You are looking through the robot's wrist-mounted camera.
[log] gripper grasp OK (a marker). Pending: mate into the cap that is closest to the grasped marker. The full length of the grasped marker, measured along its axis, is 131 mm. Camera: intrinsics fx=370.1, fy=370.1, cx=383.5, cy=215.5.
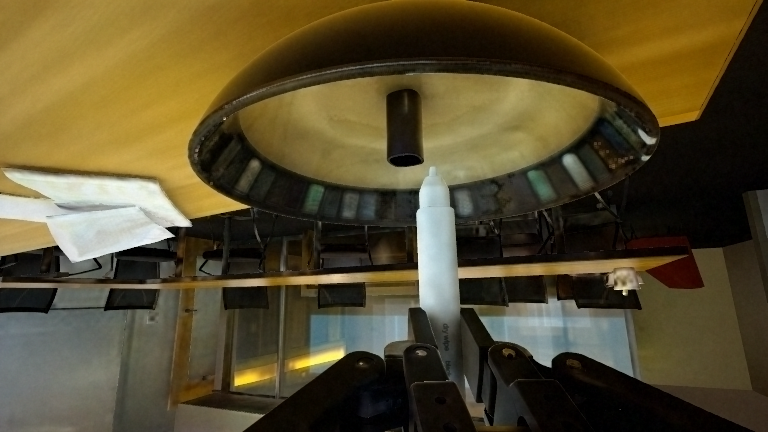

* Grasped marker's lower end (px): (432, 166)
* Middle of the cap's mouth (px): (405, 160)
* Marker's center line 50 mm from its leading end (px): (437, 262)
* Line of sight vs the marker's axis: 63 deg
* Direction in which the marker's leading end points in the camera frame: [0.00, -0.94, 0.34]
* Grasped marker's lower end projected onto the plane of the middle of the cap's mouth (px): (432, 162)
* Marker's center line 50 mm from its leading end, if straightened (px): (437, 264)

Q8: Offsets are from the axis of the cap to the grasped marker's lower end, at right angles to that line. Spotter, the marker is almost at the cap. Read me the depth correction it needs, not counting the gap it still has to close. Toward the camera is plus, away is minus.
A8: +4.4 mm

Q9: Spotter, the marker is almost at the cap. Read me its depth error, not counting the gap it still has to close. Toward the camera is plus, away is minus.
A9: -4.4 mm

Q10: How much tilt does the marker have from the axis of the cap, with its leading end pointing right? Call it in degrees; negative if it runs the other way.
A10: 0

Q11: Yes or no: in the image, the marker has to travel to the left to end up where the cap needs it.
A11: Yes

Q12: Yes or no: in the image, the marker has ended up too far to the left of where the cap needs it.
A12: No

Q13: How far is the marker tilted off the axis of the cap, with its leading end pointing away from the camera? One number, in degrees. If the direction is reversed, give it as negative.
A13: 7
